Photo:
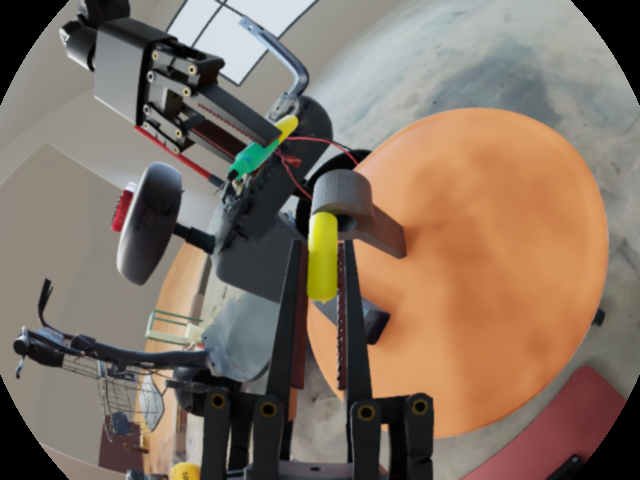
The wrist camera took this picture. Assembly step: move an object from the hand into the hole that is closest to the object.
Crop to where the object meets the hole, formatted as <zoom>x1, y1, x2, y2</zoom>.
<zoom>250, 150, 400, 300</zoom>
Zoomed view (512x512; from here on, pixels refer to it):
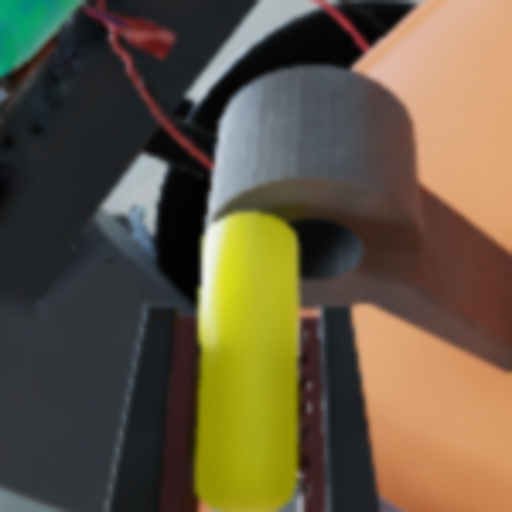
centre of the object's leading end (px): (250, 240)
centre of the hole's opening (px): (313, 250)
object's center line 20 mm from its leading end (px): (248, 337)
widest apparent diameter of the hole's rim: 99 px
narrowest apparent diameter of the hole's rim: 61 px
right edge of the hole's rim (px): (362, 254)
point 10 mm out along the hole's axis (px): (311, 295)
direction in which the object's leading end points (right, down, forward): [0.03, -0.84, 0.55]
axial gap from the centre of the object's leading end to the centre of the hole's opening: 3 mm
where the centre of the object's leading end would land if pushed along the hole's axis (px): (251, 226)
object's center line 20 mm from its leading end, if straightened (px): (241, 337)
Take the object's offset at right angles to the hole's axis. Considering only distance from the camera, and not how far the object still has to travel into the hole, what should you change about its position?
Move it farther from the camera
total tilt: 3.5 deg
